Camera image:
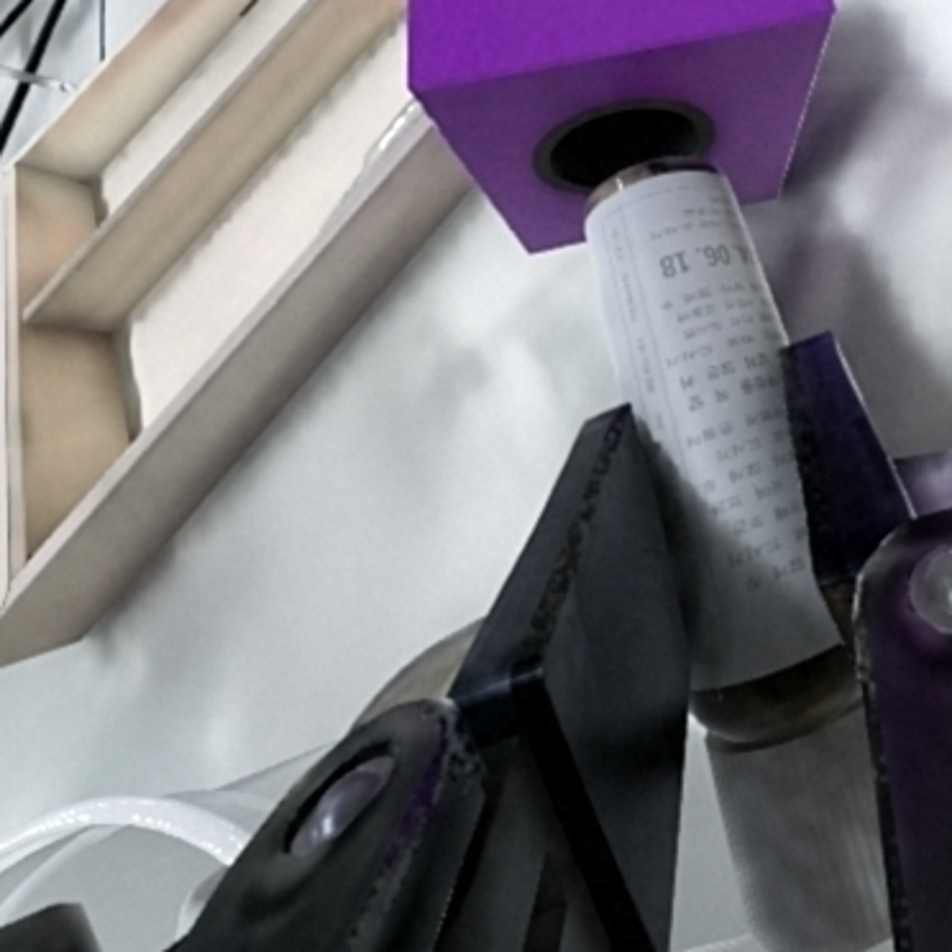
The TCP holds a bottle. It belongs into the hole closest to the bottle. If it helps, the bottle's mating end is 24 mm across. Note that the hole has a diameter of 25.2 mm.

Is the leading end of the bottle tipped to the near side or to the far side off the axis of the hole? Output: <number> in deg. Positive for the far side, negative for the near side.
+2
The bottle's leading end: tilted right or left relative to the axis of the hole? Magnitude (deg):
Left, 3 degrees
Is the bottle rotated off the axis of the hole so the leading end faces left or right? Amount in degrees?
Left, 3 degrees
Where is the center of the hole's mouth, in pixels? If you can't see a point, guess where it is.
(626, 152)
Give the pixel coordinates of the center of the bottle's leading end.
(654, 192)
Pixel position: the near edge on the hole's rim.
(616, 111)
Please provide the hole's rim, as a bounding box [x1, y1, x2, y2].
[550, 108, 699, 187]
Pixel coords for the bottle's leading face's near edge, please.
(647, 156)
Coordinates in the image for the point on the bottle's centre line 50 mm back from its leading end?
(759, 555)
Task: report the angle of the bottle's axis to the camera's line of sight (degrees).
63 degrees
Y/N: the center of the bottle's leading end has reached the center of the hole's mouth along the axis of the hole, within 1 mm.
No
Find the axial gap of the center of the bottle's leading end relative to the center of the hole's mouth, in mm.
7.6 mm
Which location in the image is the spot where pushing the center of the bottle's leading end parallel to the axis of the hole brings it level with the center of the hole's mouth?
(645, 152)
